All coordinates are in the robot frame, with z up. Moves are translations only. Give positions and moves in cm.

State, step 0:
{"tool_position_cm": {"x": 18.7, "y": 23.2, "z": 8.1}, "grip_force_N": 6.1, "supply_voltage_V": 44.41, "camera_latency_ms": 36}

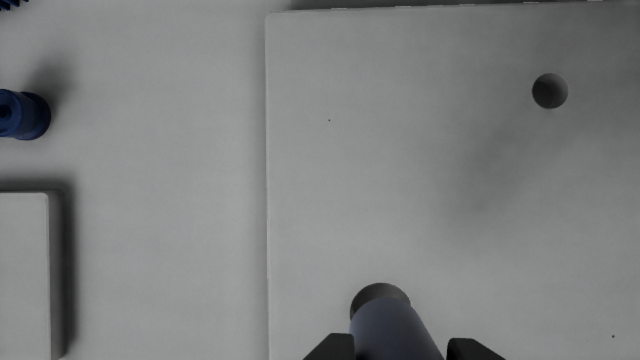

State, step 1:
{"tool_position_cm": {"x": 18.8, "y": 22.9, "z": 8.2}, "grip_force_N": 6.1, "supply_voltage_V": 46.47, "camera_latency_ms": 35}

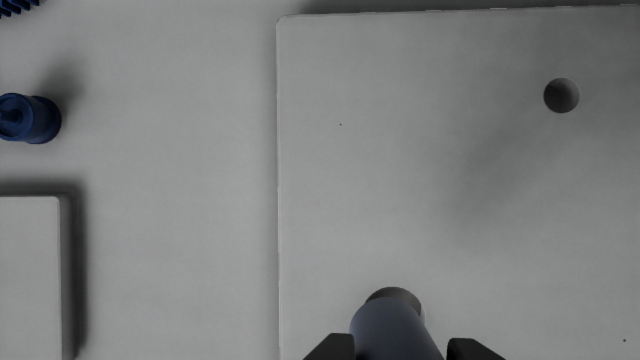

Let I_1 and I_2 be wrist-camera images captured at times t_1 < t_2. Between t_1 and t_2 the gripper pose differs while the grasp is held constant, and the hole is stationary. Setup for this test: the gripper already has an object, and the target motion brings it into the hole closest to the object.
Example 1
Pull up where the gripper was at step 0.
{"x": 18.7, "y": 23.2, "z": 8.1}
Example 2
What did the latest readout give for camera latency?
35 ms
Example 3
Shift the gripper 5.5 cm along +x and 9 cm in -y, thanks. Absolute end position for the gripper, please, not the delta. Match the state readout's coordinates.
{"x": 24.3, "y": 13.9, "z": 8.2}
